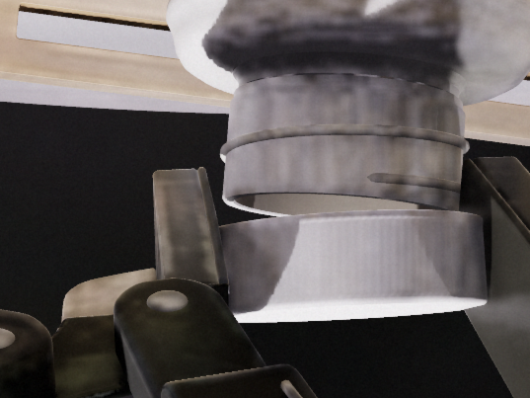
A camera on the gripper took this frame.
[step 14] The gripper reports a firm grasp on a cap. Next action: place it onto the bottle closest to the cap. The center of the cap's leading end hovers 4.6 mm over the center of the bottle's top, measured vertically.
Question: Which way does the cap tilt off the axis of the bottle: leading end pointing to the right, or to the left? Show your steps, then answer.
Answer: Leading end at [335, 230]
10 mm back along its center line: [340, 302]
If it were straight, that would be at [330, 302]
The difference has a component of 9.9 px to the right
At about 7.39 px/mm, that's 9.9 / 7.39 = 1.3 mm
Its back end leans asin(1.3 / 10) = 7° that way, so its leading end points to the left
Final answer: left
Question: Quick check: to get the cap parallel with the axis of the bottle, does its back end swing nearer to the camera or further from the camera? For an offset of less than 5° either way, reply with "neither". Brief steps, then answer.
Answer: If it were straight, the cap would be seen about 84° from end-on
It's seen about 83° from end-on
Its back end leans 84 - 83 = 1° nearer to the camera, so its leading end points further from the camera
Final answer: neither
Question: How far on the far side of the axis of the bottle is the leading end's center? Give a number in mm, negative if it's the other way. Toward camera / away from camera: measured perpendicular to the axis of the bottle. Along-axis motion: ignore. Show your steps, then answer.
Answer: Leading end at [335, 230], bottle at [338, 209]
Gap along the axis ≈ 4.6 mm
Pushed straight on, it lands at [337, 197]
Its miss has a component of 11.6 px nearer to the camera
Scale that way ≈ 0.9 px/mm
Offset = 11.6 / 0.9 = 12.9 mm
Final answer: -12.9
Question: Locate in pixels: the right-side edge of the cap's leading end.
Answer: [484, 221]
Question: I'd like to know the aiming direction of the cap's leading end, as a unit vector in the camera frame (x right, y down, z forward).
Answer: [-0.04, -0.99, 0.14]
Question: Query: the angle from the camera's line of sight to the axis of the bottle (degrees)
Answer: 83
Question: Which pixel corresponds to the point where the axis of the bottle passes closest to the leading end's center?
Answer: [336, 240]
